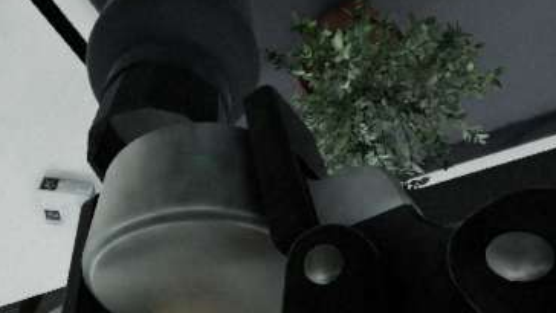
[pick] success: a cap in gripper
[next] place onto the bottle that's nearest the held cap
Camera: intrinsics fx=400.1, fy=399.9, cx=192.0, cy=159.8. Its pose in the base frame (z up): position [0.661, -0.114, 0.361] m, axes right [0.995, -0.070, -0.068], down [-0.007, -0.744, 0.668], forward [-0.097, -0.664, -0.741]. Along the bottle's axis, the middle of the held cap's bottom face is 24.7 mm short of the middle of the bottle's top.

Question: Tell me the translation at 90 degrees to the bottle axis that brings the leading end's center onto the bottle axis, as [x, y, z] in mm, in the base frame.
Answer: [-16.7, -8.4, 0.0]
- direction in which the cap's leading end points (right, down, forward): [0.05, -0.68, 0.73]
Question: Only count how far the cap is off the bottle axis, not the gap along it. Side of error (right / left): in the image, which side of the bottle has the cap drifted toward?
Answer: Right
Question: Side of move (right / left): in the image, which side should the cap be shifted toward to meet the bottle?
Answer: Left
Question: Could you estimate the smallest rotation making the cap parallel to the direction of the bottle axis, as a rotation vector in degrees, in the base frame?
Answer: [-1, -1, 0]
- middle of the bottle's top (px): [156, 160]
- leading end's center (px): [204, 201]
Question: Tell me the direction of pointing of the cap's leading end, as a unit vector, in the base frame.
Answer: [-0.02, 0.01, -1.00]
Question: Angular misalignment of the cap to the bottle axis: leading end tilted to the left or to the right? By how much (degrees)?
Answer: left, 1°
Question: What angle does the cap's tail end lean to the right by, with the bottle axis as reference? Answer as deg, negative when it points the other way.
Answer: 1
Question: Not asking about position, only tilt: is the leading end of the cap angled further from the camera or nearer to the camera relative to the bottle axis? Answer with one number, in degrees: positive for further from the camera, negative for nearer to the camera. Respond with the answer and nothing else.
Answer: -1
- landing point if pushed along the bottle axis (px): [208, 139]
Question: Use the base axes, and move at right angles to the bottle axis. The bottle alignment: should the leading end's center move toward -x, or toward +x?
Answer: -x
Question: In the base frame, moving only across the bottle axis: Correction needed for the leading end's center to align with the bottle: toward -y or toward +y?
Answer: -y
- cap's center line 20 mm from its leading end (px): [202, 273]
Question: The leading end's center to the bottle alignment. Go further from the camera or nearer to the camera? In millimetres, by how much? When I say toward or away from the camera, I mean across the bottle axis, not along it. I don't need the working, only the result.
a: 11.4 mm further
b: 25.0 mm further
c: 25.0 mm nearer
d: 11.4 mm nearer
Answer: a
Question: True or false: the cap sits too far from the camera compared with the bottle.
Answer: False
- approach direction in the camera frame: [0.07, -0.67, 0.74]
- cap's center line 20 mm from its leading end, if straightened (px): [200, 272]
